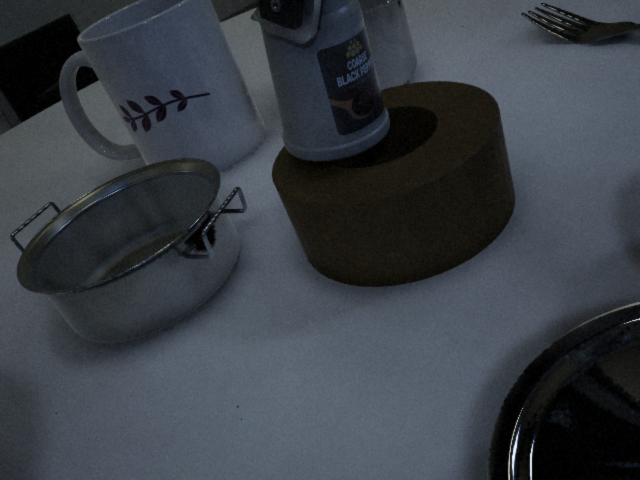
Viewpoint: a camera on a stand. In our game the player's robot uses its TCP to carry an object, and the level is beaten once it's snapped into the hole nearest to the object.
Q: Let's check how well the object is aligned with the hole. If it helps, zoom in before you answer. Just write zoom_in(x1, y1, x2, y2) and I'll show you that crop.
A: zoom_in(190, 40, 540, 390)
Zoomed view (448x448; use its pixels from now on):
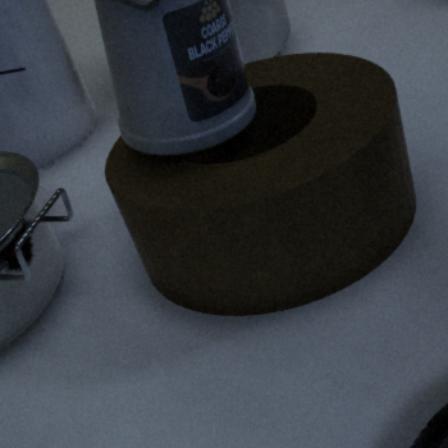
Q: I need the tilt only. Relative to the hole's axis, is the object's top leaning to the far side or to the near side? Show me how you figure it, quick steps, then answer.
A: Lower end at (188, 121)
30 mm back along its center line: (169, 34)
If it were straight, that would be at (158, 36)
The difference has a component of 1.3 px to the near side
At about 1.05 px/mm, that's 1.3 / 1.05 = 1.2 mm
Its top leans asin(1.2 / 30) = 2° that way, so its lower end points to the far side
Final answer: Near side
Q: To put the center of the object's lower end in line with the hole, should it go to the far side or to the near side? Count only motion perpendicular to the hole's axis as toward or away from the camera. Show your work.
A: Lower end at (188, 121), hole at (242, 122)
Gap along the axis ≈ 5.2 mm
Pushed straight in, it lands at (193, 134)
Its miss has a component of 4.8 px to the far side
Scale that way ≈ 1.32 px/mm
Offset = 4.8 / 1.32 = 3.6 mm
Final answer: Near side
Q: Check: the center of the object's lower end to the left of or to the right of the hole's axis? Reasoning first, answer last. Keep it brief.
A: Lower end at (188, 121), hole at (242, 122)
Gap along the axis ≈ 5.2 mm
Pushed straight in, it lands at (193, 134)
Its miss has a component of 51.0 px left
Scale that way ≈ 3.07 px/mm
Offset = 51.0 / 3.07 = 16.6 mm
Final answer: Left
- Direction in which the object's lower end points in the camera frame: [0.21, 0.78, 0.59]
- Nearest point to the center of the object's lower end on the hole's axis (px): (238, 108)
